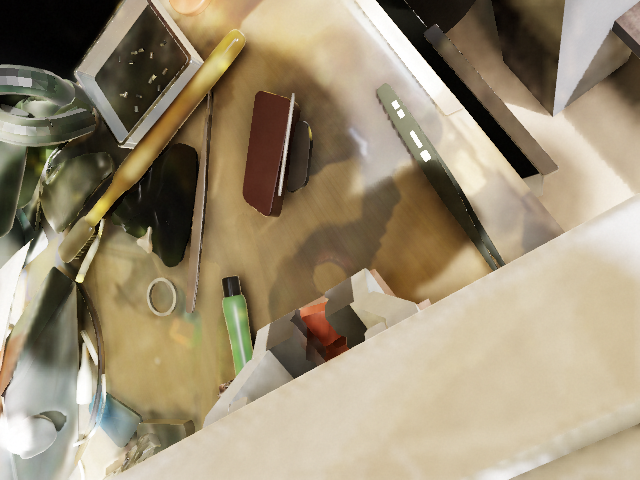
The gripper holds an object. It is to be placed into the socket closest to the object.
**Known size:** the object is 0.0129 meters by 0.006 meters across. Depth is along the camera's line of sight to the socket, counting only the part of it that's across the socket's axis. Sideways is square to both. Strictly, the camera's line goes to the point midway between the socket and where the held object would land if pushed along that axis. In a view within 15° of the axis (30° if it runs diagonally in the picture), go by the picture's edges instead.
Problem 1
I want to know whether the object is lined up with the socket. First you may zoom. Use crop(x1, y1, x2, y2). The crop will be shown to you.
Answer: crop(280, 270, 390, 380)
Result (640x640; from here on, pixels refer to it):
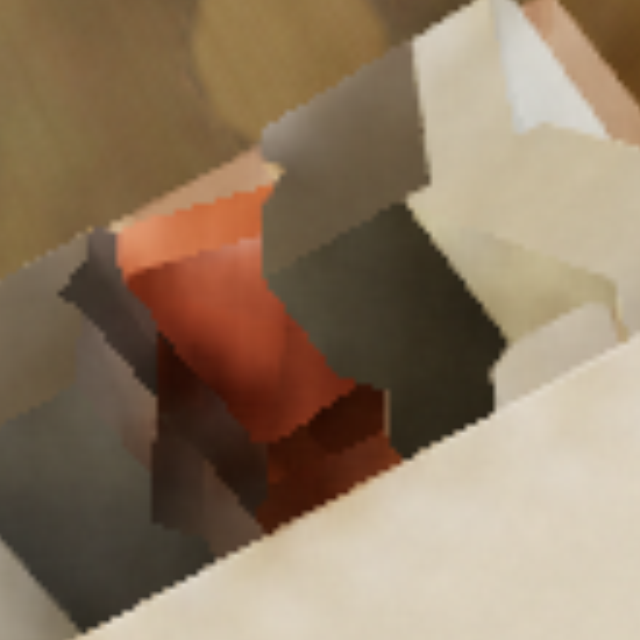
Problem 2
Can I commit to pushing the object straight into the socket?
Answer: No. Turn the object 14.6 degrees clockwise, as seen from its tail end. Shift the object 3.3 mm away from the viewer. Then push it straight in.
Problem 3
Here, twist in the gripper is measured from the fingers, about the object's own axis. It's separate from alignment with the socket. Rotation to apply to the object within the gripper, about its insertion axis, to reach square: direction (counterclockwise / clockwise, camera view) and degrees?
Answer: clockwise, 4.8°
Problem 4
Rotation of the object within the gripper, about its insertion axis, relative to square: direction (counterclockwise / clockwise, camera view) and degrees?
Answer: counterclockwise, 4.8°
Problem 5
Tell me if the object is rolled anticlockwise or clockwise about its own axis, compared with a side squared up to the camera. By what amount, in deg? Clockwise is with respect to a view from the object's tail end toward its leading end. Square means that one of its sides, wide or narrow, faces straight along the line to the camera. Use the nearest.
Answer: clockwise, 16.3 degrees
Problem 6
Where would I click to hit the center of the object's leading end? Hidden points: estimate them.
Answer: (344, 373)
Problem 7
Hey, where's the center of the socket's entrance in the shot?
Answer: (347, 399)
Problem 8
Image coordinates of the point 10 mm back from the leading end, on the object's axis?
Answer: (235, 254)
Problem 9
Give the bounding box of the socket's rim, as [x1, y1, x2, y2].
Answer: [235, 311, 461, 490]
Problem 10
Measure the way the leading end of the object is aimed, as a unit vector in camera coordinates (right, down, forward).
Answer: [0.60, 0.72, 0.35]
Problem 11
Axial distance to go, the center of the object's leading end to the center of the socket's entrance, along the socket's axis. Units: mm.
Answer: 3.2 mm
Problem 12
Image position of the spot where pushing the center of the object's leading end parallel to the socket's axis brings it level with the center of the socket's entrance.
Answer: (377, 411)
